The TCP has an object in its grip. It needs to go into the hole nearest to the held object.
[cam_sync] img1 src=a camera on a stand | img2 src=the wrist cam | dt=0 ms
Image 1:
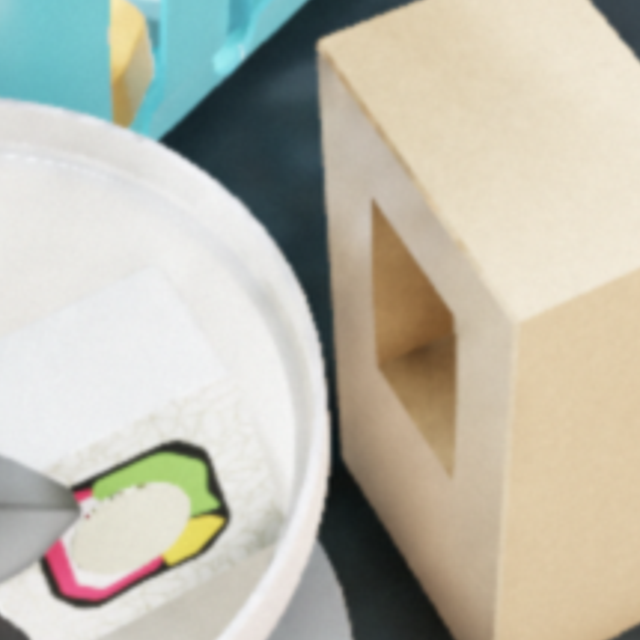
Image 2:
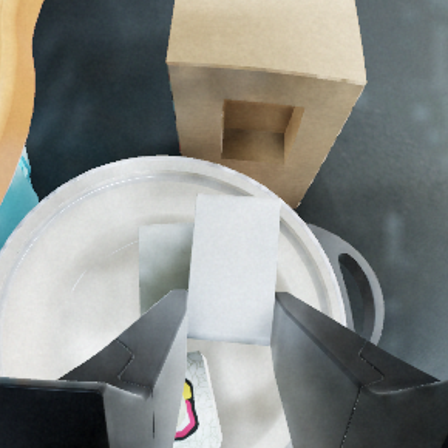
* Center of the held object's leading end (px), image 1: (228, 400)
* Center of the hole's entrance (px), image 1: (413, 344)
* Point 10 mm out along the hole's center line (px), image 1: (345, 375)
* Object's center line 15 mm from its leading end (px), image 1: (123, 455)
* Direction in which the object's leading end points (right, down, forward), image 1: [0.86, -0.46, 0.22]
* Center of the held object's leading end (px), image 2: (241, 210)
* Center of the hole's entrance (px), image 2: (258, 135)
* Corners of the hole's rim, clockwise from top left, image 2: (221, 99), (306, 107), (285, 164), (219, 158)
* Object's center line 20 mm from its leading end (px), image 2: (236, 279)
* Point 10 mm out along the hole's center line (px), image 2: (256, 164)
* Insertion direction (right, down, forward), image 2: [0.11, -0.98, 0.13]
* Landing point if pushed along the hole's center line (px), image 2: (245, 134)
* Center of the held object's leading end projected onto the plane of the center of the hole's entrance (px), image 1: (399, 325)
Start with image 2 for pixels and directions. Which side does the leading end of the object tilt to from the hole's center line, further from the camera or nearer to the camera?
Nearer
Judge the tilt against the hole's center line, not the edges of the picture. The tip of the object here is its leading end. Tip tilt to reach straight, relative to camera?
6° away from the camera.
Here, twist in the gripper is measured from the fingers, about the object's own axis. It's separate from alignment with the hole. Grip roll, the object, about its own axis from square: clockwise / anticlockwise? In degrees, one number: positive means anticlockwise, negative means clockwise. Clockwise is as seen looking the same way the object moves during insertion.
9
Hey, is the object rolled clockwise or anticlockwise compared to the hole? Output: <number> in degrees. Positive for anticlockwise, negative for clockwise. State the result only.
6
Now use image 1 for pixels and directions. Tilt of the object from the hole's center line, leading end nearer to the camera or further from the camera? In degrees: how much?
Nearer, 5 degrees
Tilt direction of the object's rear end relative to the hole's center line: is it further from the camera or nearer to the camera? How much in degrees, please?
Further, 5 degrees
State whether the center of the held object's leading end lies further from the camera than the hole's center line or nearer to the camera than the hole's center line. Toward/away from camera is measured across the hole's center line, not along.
Further
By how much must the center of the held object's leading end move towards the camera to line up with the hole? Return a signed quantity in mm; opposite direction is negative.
2.2
